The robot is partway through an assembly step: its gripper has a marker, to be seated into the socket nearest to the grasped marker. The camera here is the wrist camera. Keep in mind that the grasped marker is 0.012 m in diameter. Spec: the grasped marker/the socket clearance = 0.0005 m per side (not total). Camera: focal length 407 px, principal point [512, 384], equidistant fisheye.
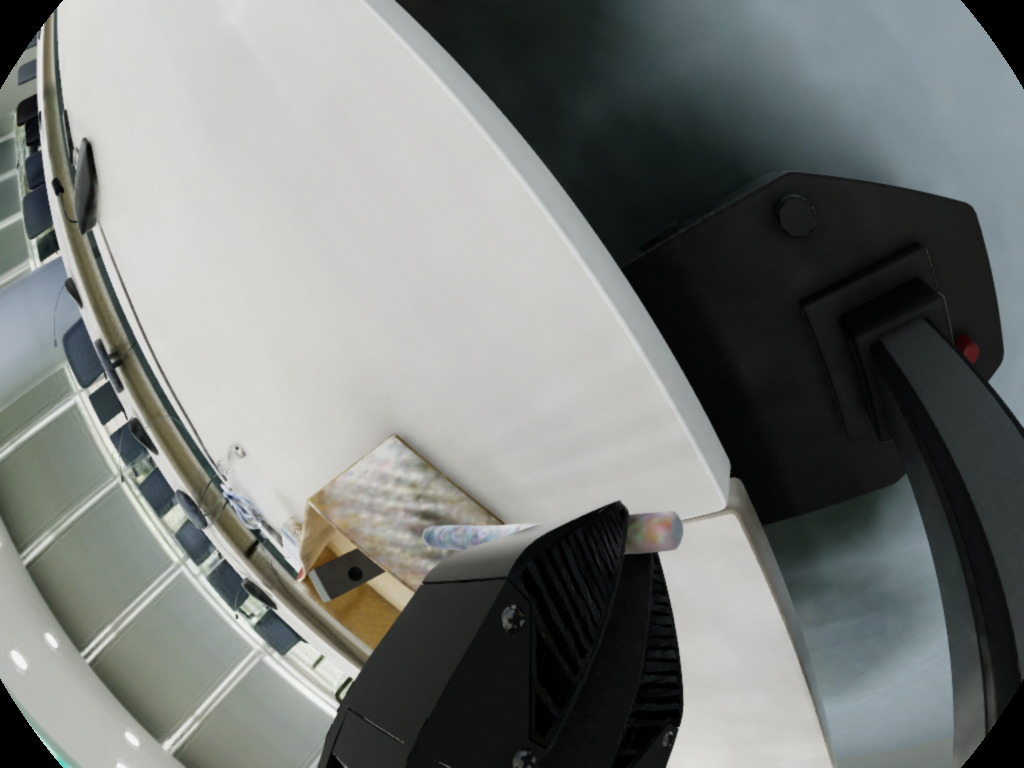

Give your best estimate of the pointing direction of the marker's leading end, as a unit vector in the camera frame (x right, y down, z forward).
[-0.57, 0.30, 0.76]

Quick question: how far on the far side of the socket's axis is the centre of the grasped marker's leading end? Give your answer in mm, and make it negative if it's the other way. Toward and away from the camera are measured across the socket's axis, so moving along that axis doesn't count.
6

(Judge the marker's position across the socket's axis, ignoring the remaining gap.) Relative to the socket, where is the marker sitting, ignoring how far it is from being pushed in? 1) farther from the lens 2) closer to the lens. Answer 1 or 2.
1

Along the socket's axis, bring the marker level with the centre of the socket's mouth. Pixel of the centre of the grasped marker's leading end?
[361, 571]

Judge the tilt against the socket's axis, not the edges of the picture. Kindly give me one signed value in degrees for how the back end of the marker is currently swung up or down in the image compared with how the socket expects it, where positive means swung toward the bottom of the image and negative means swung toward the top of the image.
+12°

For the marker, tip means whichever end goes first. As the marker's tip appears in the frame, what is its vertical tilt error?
Tip tilted up

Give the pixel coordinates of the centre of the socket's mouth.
[355, 573]

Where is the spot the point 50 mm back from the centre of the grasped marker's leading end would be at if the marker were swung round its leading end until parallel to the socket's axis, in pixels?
[475, 512]

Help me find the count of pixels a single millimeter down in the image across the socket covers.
1.2

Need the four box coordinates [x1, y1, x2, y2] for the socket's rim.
[348, 566, 362, 581]

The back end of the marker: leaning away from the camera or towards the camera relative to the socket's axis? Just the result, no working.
towards

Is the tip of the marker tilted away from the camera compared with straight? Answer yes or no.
yes

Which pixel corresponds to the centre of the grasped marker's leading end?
[430, 536]

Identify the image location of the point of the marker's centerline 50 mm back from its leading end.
[478, 538]

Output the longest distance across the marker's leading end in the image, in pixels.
20 px

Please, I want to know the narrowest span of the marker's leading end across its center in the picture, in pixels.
18 px

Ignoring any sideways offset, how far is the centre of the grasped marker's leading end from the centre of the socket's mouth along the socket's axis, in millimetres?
Hard to tell from nearly end-on: probably 146 to 184 mm. A side view would settle it.

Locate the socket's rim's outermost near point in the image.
[349, 576]
